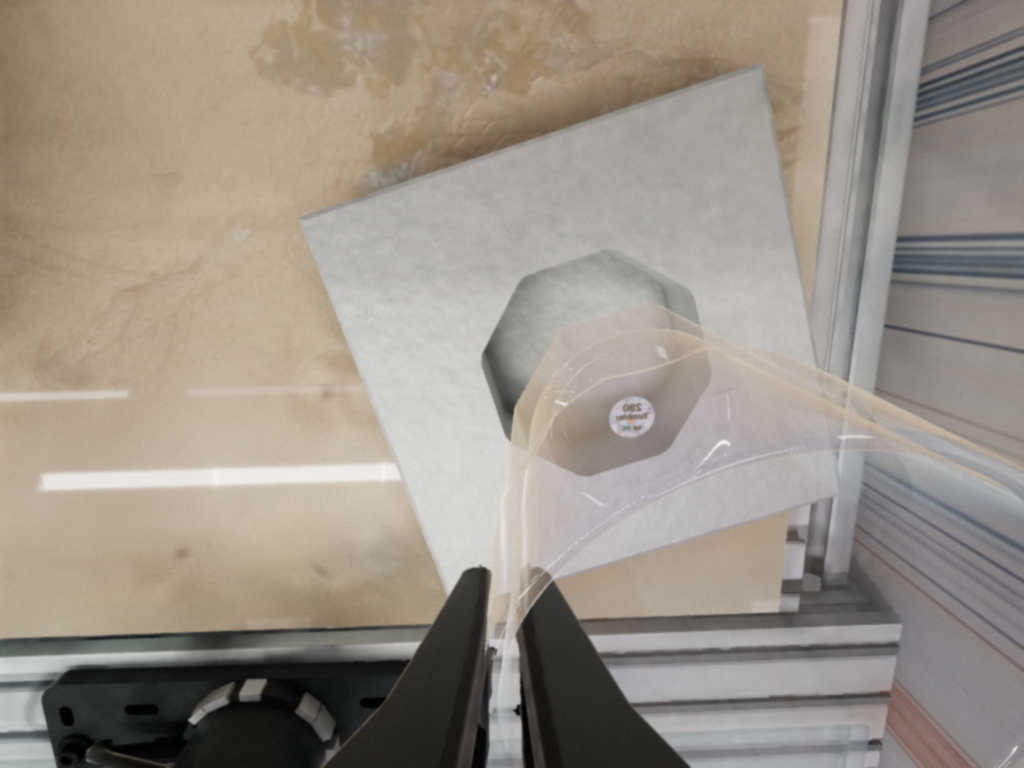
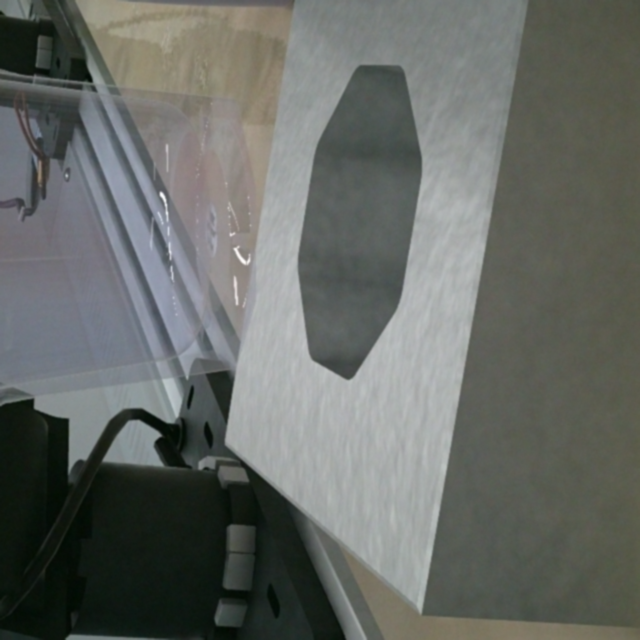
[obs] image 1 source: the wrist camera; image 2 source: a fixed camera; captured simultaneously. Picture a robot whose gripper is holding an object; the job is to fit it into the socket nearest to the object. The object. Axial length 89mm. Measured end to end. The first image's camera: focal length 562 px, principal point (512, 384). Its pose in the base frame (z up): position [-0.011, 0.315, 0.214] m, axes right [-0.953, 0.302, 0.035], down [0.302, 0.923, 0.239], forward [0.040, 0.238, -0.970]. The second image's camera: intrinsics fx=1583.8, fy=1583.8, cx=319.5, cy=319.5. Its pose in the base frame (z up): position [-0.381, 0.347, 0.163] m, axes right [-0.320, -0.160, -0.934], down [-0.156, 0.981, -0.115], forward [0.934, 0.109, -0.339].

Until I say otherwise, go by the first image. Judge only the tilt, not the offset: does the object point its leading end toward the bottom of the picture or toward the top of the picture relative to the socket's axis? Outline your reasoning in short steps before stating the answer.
Leading end at (629, 412)
50 mm back along its center line: (688, 522)
If it were straight, that would be at (690, 486)
The difference has a component of 38.2 px toward the bottom of the picture
At about 4.69 px/mm, that's 38.2 / 4.69 = 8.1 mm
Its tail end leans asin(8.1 / 50) = 9° that way, so its leading end points toward the top of the picture
Answer: up
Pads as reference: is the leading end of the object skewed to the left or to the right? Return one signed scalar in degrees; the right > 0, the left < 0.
-2
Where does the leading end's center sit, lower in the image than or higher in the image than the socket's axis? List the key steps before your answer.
Leading end at (629, 412), socket at (597, 368)
Gap along the axis ≈ 31.1 mm
Pushed straight in, it lands at (607, 385)
Its miss has a component of 17.4 px toward the bottom of the picture
Scale that way ≈ 2.93 px/mm
Offset = 17.4 / 2.93 = 5.9 mm
Answer: lower
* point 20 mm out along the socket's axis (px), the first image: (609, 382)
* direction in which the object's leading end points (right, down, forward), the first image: [-0.04, -0.39, 0.92]
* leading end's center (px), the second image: (225, 230)
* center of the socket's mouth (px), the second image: (354, 219)
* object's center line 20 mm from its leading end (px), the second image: (137, 231)
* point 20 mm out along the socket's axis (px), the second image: (273, 207)
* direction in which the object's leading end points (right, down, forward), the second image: [0.96, -0.03, 0.28]
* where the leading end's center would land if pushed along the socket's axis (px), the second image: (351, 248)
